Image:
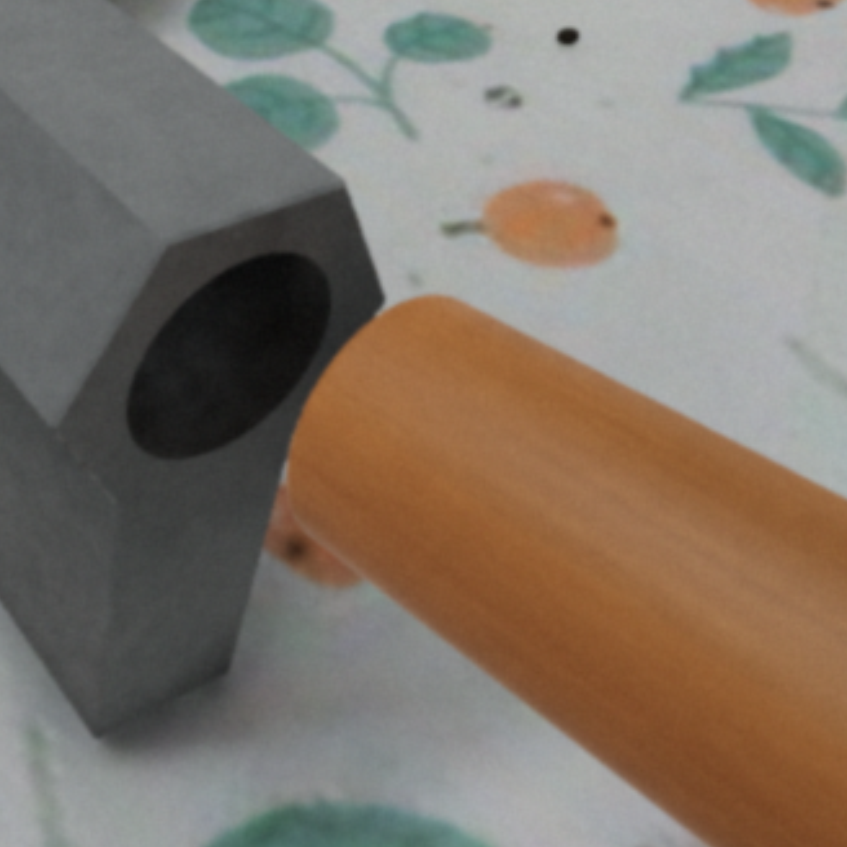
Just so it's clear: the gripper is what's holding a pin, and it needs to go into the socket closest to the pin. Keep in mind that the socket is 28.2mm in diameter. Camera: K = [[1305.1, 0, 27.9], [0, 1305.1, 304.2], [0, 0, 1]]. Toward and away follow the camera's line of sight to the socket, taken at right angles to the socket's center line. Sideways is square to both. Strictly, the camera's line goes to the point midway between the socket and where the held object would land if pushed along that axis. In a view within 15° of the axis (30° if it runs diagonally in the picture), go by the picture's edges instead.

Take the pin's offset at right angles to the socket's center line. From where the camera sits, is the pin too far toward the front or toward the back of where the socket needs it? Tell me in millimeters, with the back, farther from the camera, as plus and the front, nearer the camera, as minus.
-9.9 mm
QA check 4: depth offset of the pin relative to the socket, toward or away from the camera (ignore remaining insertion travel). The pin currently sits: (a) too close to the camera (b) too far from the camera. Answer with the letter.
a
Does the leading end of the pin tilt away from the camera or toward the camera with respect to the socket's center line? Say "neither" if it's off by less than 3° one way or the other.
Away
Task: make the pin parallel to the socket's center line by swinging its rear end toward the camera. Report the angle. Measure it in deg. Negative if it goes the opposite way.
-5
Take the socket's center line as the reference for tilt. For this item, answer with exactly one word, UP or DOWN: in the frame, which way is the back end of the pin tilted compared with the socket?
UP
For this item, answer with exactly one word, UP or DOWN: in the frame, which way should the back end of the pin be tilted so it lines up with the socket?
DOWN
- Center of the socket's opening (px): (231, 360)
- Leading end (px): (381, 416)
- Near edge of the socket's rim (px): (174, 309)
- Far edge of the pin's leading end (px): (431, 465)
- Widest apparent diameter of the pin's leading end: 277 px
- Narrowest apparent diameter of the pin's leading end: 148 px
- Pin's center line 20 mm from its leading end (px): (565, 536)
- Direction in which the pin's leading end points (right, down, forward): [-0.55, -0.42, 0.72]
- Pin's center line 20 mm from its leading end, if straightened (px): (547, 568)
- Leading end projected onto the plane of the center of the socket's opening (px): (234, 282)
